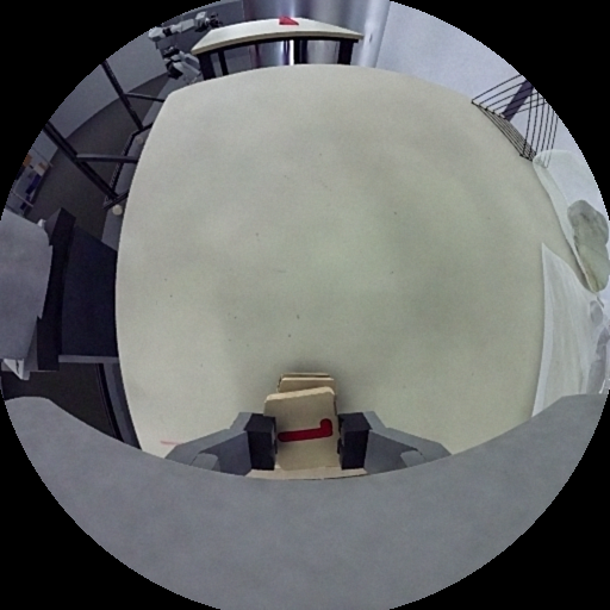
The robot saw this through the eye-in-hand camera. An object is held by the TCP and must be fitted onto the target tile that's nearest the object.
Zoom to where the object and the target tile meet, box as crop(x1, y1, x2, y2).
crop(230, 360, 370, 500)
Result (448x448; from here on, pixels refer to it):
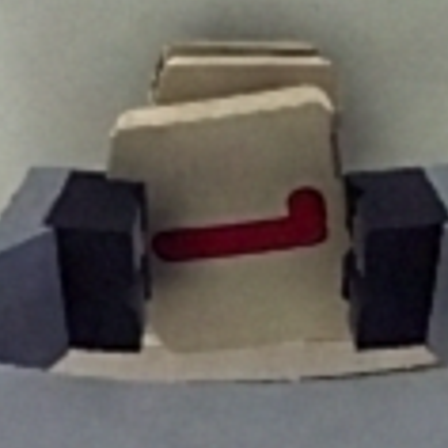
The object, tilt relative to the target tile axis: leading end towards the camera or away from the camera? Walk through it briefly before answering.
If it were straight, the object would be seen about 21° from end-on
It's seen about 31° from end-on
Its tail end leans 31 - 21 = 10° away from the camera, so its leading end points towards the camera
Answer: Towards
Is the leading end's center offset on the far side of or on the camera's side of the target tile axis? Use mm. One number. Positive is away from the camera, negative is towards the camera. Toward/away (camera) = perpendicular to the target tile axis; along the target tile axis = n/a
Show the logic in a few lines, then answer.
Leading end at (234, 221), target tile at (244, 178)
Gap along the axis ≈ 13.9 mm
Pushed straight on, it lands at (233, 188)
Its miss has a component of 10.0 px away from the camera
Scale that way ≈ 6.18 px/mm
Offset = 10.0 / 6.18 = 1.6 mm
Answer: 1.6
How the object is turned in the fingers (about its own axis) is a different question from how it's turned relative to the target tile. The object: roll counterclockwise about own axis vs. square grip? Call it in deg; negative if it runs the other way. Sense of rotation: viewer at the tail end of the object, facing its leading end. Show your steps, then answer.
Across its leading end, its midline runs from (127, 232) to (342, 204)
Square in the fingers, that would run from (125, 218) to (343, 218)
So it's rolled about 9° counterclockwise
Answer: 9
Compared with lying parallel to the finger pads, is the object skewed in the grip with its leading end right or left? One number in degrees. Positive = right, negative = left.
0
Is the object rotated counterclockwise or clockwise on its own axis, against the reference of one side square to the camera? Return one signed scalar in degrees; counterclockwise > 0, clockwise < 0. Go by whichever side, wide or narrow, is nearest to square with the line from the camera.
9
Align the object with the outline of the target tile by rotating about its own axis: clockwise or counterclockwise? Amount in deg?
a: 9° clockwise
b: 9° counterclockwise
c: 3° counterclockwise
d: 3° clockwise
a
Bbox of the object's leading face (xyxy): [98, 81, 356, 331]
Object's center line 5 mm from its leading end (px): (234, 241)
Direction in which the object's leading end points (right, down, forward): [-0.01, 0.03, 1.00]
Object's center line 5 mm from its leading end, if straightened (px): (235, 235)
